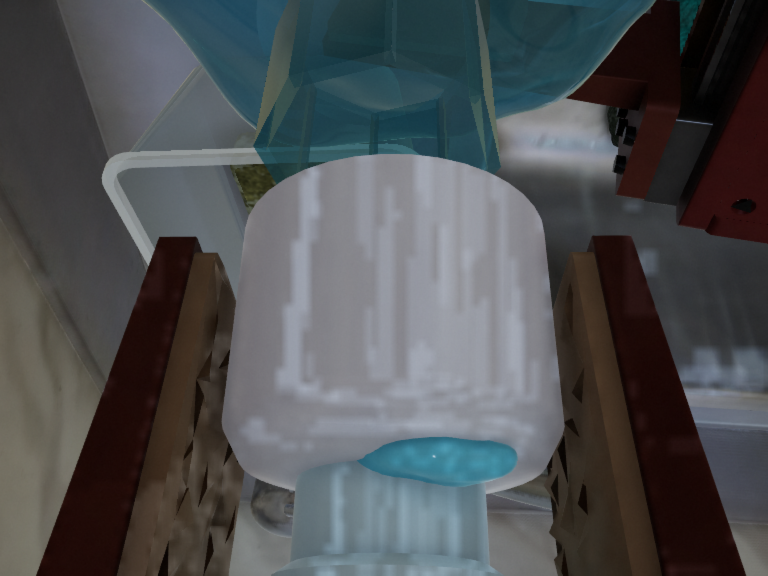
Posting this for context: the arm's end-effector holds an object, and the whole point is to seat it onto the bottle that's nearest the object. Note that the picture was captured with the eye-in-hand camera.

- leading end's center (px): (394, 250)

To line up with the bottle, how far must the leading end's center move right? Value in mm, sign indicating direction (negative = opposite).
-1.9

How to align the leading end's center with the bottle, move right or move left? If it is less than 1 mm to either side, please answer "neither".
left
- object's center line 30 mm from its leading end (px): (391, 552)

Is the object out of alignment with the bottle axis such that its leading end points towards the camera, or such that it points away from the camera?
towards

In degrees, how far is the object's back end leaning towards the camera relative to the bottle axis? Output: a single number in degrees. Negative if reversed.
-7
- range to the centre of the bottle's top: 7.2 cm
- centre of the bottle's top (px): (378, 156)

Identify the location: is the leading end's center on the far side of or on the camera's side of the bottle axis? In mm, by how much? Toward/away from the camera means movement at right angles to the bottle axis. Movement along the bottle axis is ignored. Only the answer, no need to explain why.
far side, 6.5 mm
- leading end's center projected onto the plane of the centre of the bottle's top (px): (394, 199)
